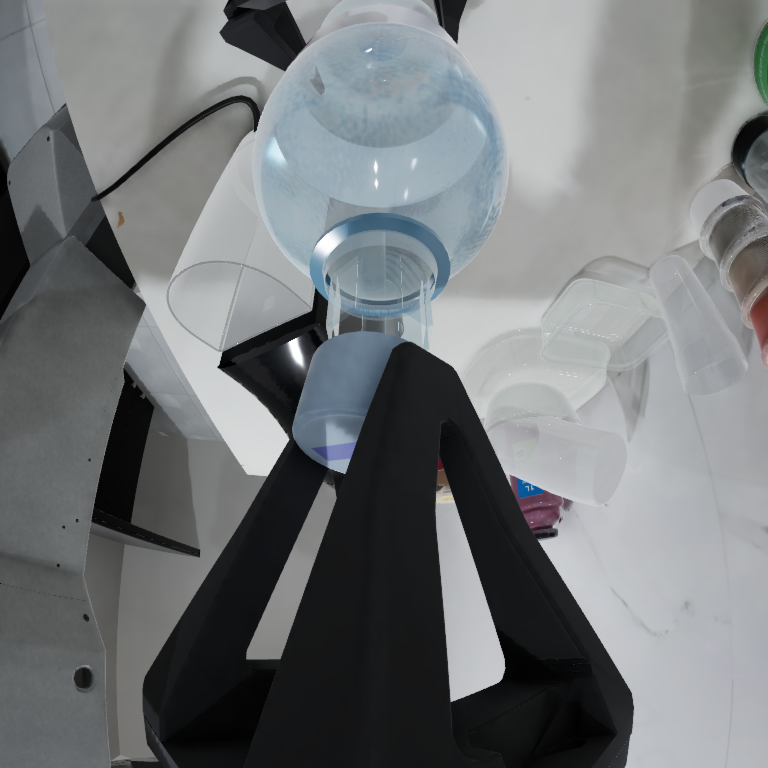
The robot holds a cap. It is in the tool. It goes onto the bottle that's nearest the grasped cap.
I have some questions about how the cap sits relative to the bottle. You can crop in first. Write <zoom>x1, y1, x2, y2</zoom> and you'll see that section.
<zoom>290, 270, 470, 450</zoom>
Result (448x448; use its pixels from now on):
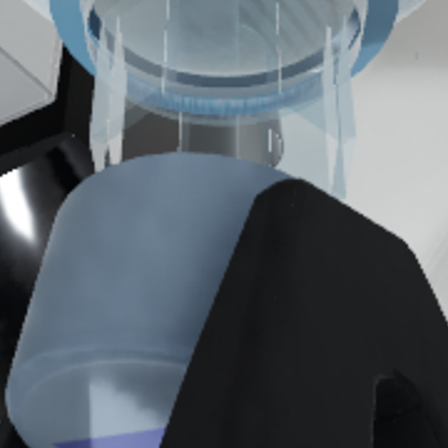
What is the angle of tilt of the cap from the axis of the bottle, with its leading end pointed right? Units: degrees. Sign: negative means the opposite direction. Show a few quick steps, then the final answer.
Leading end at [214, 271]
10 mm back along its center line: [194, 369]
If it were straight, that would be at [213, 379]
The difference has a component of 19.2 px left
At about 12.47 px/mm, that's 19.2 / 12.47 = 1.5 mm
Its back end leans asin(1.5 / 10) = 9° that way, so its leading end points right
Answer: 9
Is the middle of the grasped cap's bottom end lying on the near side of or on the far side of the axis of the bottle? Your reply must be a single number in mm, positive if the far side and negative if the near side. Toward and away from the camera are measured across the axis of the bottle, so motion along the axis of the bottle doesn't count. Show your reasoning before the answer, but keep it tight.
Leading end at [214, 271], bottle at [222, 169]
Gap along the axis ≈ 5.7 mm
Pushed straight on, it lands at [215, 215]
Its miss has a component of 46.6 px to the far side
Scale that way ≈ 6.59 px/mm
Offset = 46.6 / 6.59 = 7.1 mm
Answer: 7.1
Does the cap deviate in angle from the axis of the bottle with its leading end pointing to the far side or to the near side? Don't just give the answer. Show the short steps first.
If it were straight, the cap would be seen about 60° from end-on
It's seen about 53° from end-on
Its back end leans 60 - 53 = 7° to the near side, so its leading end points to the far side
Answer: far side
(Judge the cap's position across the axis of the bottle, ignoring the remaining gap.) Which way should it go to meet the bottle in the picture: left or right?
Right
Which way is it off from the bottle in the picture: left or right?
Left
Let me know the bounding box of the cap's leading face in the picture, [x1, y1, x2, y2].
[53, 152, 382, 364]
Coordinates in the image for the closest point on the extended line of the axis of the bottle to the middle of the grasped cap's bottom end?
[222, 227]
